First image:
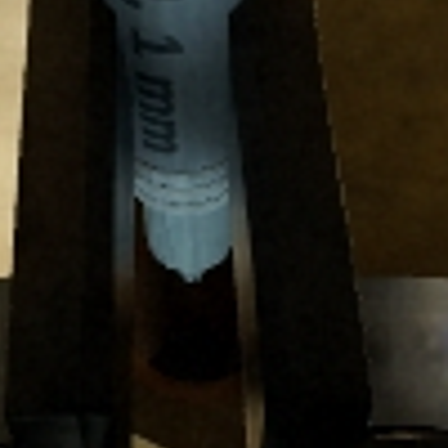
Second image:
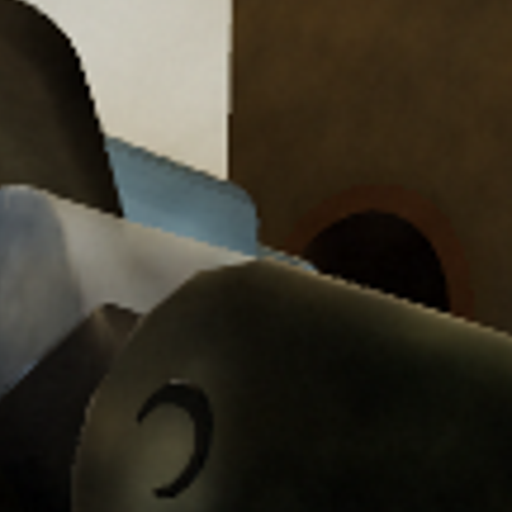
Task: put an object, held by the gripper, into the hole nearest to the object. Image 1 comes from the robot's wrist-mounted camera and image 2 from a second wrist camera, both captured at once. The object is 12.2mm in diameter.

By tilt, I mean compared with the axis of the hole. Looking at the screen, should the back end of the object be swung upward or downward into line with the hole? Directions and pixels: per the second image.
downward

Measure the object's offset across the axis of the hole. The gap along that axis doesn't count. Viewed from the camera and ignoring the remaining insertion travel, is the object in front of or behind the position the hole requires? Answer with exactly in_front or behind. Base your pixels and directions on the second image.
behind

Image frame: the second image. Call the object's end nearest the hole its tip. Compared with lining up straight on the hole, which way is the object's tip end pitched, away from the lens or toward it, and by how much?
Toward the lens, 4°

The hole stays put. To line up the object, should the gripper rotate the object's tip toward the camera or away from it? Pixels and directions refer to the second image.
Rotate the tip 4° away from the camera.

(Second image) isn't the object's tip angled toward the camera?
yes

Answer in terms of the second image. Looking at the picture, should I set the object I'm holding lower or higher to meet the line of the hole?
lower
